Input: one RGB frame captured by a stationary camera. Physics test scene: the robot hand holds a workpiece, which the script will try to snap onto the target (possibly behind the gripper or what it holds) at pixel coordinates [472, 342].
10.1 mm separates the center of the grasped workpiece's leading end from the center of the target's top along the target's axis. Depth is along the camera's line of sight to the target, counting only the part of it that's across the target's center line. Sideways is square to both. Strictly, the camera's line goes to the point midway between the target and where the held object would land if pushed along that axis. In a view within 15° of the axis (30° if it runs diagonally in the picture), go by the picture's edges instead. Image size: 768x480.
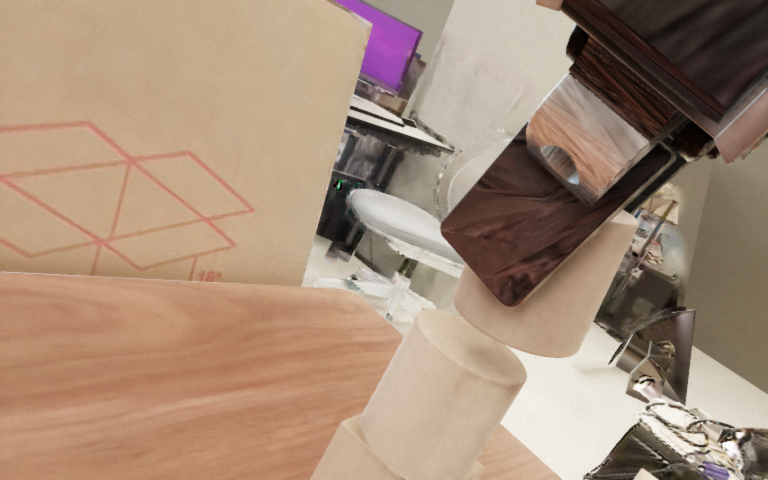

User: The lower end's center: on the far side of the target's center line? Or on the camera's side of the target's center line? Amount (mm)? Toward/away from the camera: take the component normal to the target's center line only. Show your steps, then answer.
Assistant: Lower end at [514, 320], target at [472, 342]
Gap along the axis ≈ 10.1 mm
Pushed straight on, it lands at [491, 358]
Its miss has a component of 2.7 px towards the camera
Scale that way ≈ 1.46 px/mm
Offset = 2.7 / 1.46 = 1.8 mm
So: Camera's side, 1.8 mm
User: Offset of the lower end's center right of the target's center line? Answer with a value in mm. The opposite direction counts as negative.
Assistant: +5.4
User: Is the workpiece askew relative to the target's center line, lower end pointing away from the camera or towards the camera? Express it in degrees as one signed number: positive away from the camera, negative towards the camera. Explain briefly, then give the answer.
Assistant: If it were straight, the workpiece would be seen about 75° from end-on
It's seen about 68° from end-on
Its back end leans 75 - 68 = 7° towards the camera, so its lower end points away from the camera
So: +7
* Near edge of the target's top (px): [459, 361]
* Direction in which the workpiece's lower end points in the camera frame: [-0.29, 0.90, 0.32]
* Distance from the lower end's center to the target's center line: 5.7 mm
